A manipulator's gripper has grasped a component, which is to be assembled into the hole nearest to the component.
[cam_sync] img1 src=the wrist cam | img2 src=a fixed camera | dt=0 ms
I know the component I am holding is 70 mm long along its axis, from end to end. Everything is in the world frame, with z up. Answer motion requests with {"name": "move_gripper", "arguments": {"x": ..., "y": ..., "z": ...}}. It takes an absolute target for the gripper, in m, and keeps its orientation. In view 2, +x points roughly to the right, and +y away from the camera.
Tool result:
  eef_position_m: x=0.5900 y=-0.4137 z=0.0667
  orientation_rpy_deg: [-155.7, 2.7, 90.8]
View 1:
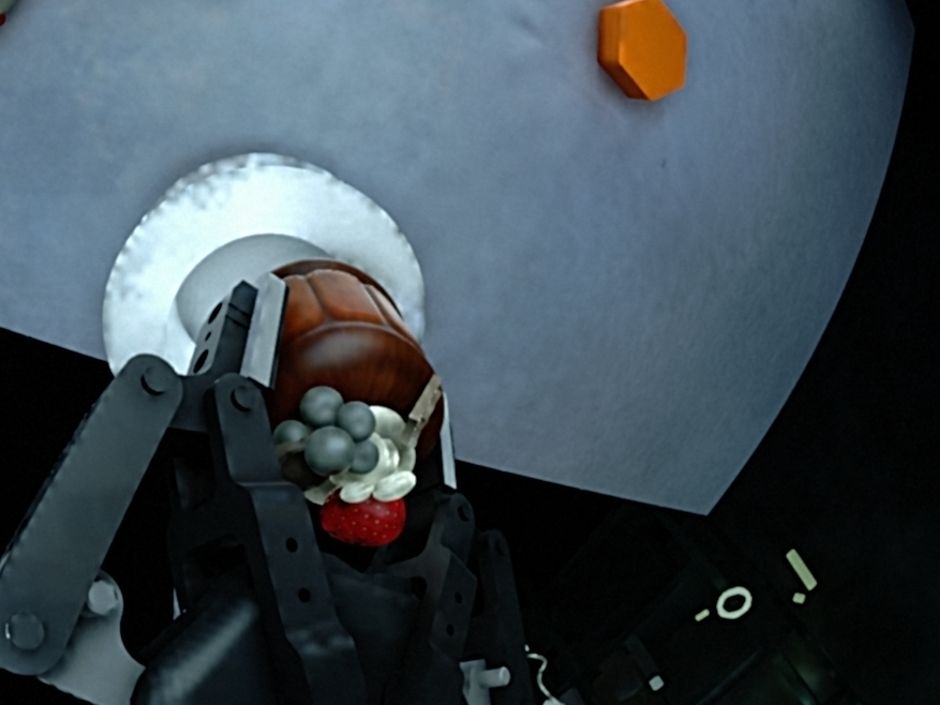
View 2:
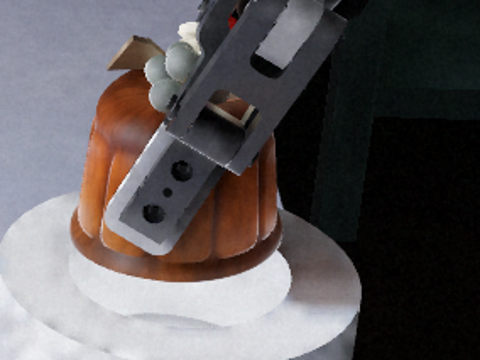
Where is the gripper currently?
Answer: x=0.5900 y=-0.4137 z=0.0667
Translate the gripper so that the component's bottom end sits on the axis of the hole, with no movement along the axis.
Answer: {"name": "move_gripper", "arguments": {"x": 0.5939, "y": -0.4287, "z": 0.0667}}
